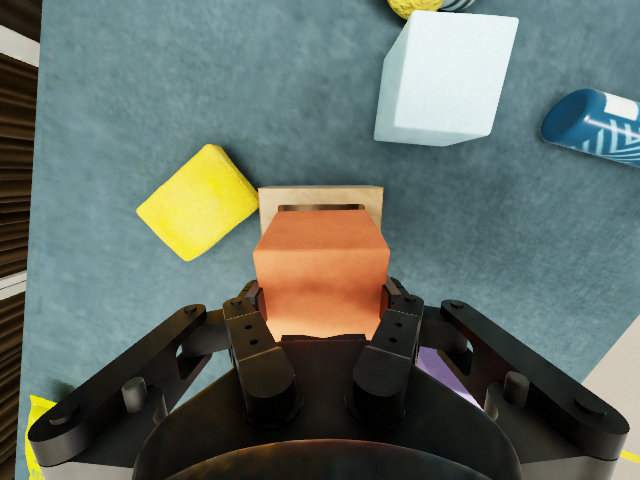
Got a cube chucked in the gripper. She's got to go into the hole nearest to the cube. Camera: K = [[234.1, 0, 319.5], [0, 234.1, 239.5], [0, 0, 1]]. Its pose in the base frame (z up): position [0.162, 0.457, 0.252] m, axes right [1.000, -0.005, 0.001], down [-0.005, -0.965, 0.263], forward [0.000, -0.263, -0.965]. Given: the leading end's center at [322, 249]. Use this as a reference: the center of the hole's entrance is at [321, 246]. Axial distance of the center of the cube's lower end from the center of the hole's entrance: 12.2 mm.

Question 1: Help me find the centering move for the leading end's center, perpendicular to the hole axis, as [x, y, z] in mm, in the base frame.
[-0.4, -0.2, 0.0]

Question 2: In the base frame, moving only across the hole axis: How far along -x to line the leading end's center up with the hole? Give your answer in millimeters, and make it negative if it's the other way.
0.4

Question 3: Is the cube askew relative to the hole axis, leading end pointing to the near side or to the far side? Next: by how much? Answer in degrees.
near side, 9 degrees

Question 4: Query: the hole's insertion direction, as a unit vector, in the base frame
[0.00, 0.00, -1.00]
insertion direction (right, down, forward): [0.00, -0.26, 0.96]
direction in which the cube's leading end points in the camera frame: [0.00, -0.41, 0.91]
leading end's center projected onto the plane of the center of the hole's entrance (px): [321, 245]
